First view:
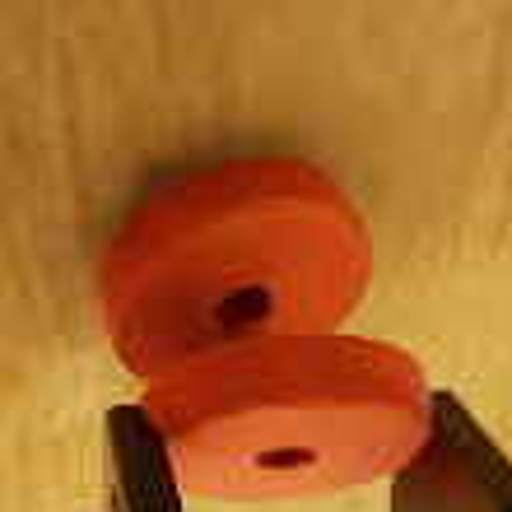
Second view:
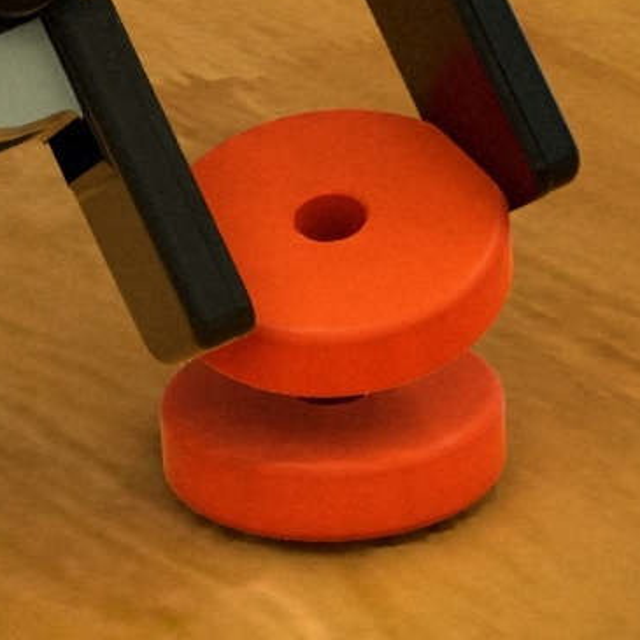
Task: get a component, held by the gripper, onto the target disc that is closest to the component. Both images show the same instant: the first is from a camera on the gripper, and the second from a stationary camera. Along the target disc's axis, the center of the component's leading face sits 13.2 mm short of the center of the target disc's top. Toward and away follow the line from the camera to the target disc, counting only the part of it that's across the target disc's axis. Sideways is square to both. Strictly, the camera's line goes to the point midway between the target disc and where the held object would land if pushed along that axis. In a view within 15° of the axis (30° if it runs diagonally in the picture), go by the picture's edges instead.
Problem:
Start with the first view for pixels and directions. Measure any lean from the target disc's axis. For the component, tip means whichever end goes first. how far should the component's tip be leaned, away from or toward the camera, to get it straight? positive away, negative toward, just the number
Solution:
+9°

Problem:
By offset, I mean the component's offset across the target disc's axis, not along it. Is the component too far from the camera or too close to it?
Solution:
Too far from the camera, by 1.9 mm.

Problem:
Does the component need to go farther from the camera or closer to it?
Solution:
Closer to the camera, by 1.9 mm.

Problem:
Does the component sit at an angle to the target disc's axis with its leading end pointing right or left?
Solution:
right

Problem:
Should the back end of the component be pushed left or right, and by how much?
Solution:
Right, 16°
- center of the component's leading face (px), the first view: [278, 391]
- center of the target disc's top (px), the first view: [244, 307]
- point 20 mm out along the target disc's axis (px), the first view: [294, 424]
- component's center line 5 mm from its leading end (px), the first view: [282, 426]
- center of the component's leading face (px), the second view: [337, 282]
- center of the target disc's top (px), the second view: [330, 387]
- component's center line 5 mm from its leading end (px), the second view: [333, 247]
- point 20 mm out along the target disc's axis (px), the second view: [322, 219]
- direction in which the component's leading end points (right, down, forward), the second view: [0.15, 0.77, 0.62]
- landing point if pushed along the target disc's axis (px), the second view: [343, 392]
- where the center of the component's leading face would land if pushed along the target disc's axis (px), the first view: [246, 316]
